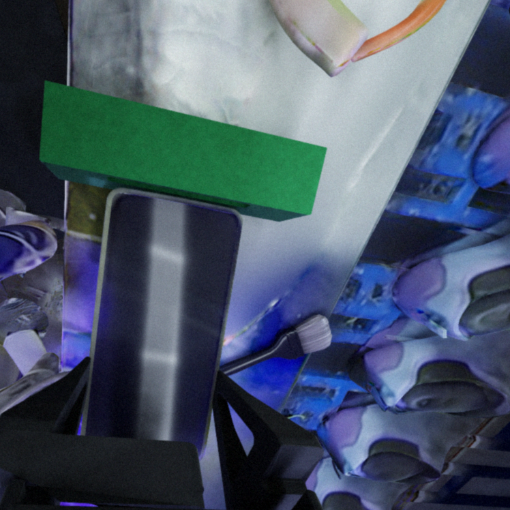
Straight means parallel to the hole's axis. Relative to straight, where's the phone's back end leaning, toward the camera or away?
It's leaning toward the camera.
